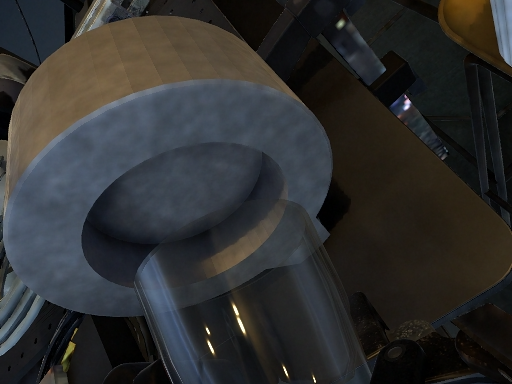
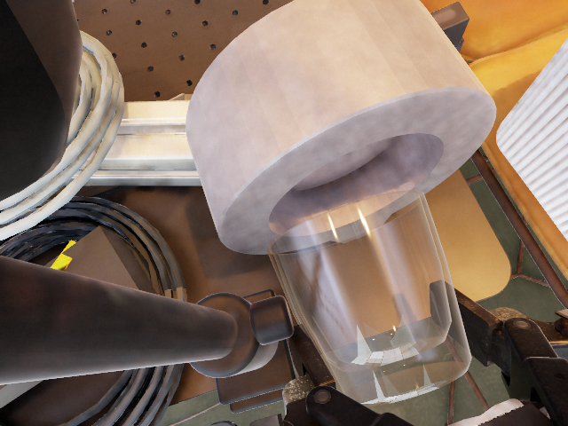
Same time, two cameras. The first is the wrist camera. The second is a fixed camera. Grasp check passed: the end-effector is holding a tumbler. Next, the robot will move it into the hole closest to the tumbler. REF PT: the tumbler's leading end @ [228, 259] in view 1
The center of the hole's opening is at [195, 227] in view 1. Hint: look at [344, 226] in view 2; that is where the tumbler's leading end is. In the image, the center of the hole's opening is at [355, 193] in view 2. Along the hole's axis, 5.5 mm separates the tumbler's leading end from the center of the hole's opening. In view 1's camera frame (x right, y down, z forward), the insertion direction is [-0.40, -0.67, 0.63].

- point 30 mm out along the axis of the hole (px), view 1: [222, 294]
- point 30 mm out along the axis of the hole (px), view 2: [387, 257]
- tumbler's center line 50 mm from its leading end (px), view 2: [384, 332]
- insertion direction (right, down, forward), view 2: [-0.35, -0.86, 0.36]
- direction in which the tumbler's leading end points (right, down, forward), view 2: [-0.30, -0.91, 0.28]
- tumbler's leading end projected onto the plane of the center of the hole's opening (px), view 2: [339, 216]
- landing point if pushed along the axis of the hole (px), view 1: [223, 249]
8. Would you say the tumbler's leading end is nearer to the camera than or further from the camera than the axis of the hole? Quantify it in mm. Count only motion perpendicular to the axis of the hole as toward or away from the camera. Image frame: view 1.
further, 22 mm
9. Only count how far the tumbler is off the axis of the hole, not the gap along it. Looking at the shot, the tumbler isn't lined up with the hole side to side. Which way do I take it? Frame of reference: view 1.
Left
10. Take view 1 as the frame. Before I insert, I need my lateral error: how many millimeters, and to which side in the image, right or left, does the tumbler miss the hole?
7 mm, right
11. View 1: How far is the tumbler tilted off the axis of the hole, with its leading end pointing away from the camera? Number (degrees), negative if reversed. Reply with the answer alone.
-6
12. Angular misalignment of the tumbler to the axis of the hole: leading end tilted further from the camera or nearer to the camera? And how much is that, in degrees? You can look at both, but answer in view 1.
nearer, 6°
